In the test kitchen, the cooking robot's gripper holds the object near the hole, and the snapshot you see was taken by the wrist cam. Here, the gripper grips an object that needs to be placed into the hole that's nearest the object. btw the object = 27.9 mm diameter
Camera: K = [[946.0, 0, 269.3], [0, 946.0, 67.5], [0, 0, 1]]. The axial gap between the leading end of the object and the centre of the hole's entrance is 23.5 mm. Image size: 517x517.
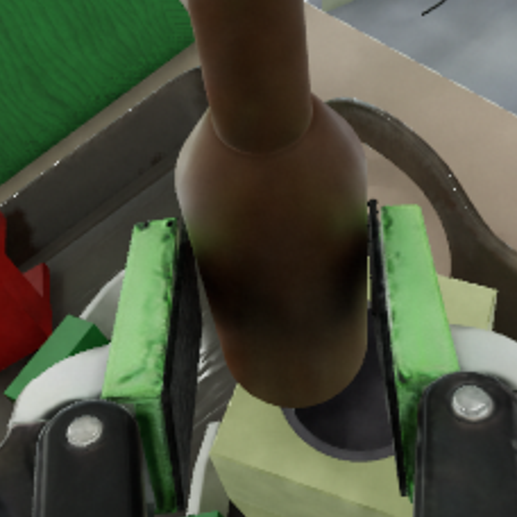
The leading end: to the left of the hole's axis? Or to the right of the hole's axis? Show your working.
Leading end at (294, 336), hole at (358, 375)
Gap along the axis ≈ 23.5 mm
Pushed straight in, it lands at (305, 386)
Its miss has a component of 54.5 px left
Scale that way ≈ 4.74 px/mm
Offset = 54.5 / 4.74 = 11.5 mm
Answer: left
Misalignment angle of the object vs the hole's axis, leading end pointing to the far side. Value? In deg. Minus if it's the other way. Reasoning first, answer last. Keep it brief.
Leading end at (294, 336)
50 mm back along its center line: (274, 198)
If it were straight, that would be at (262, 188)
The difference has a component of 12.0 px to the near side
At about 5.42 px/mm, that's 12.0 / 5.42 = 2.2 mm
Its back end leans asin(2.2 / 50) = 3° that way, so its leading end points to the far side
Answer: 3
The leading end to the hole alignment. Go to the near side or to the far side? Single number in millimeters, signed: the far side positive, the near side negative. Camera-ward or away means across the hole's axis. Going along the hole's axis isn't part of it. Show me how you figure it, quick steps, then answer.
Leading end at (294, 336), hole at (358, 375)
Gap along the axis ≈ 23.5 mm
Pushed straight in, it lands at (305, 386)
Its miss has a component of 2.3 px to the near side
Scale that way ≈ 4.58 px/mm
Offset = 2.3 / 4.58 = 0.5 mm
Answer: 0.5
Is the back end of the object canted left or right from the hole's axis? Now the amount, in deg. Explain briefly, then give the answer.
Leading end at (294, 336)
50 mm back along its center line: (274, 198)
If it were straight, that would be at (262, 188)
The difference has a component of 10.3 px right
At about 6.55 px/mm, that's 10.3 / 6.55 = 1.6 mm
Its back end leans asin(1.6 / 50) = 2° that way, so its leading end points left
Answer: 2° right
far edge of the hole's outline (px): (346, 309)
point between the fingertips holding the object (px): (282, 263)
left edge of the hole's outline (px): (285, 387)
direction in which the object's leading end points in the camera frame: [0.08, 0.64, 0.77]
